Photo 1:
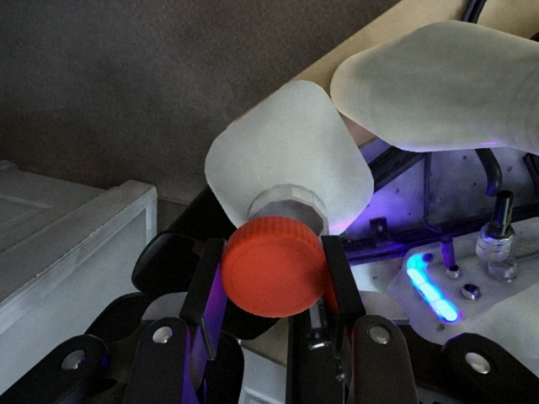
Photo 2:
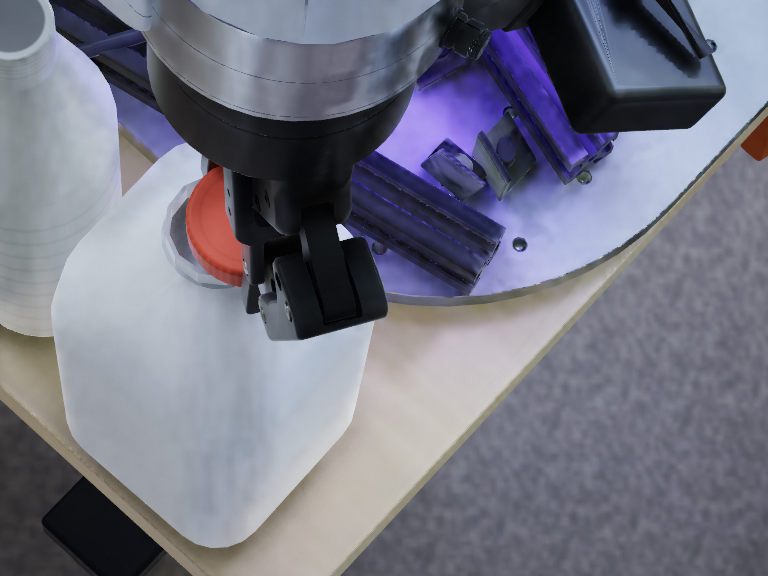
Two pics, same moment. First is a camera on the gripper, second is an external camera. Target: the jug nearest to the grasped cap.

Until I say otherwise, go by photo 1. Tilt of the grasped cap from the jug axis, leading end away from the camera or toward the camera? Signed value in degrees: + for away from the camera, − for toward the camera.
1

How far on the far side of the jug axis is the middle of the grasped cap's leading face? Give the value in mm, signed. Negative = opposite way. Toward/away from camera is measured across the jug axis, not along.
9.2

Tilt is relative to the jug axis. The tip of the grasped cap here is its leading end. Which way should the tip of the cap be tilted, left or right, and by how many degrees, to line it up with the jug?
Right, 3 degrees

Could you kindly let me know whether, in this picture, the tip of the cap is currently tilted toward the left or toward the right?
The tip is tilted toward the left.
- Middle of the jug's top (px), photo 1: x=287, y=235
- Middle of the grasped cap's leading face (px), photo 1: x=273, y=257
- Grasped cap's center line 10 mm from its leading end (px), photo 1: x=273, y=274
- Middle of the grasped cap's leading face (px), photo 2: x=249, y=230
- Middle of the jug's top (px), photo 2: x=218, y=225
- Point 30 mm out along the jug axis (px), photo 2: x=219, y=193
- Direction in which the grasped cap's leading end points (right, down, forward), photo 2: [-0.04, 0.34, 0.94]
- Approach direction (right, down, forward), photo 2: [-0.07, 0.30, 0.95]
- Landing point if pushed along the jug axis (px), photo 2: x=249, y=233
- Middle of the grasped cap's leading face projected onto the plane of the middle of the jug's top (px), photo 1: x=274, y=252

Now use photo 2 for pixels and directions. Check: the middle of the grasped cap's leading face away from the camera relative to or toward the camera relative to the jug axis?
Toward
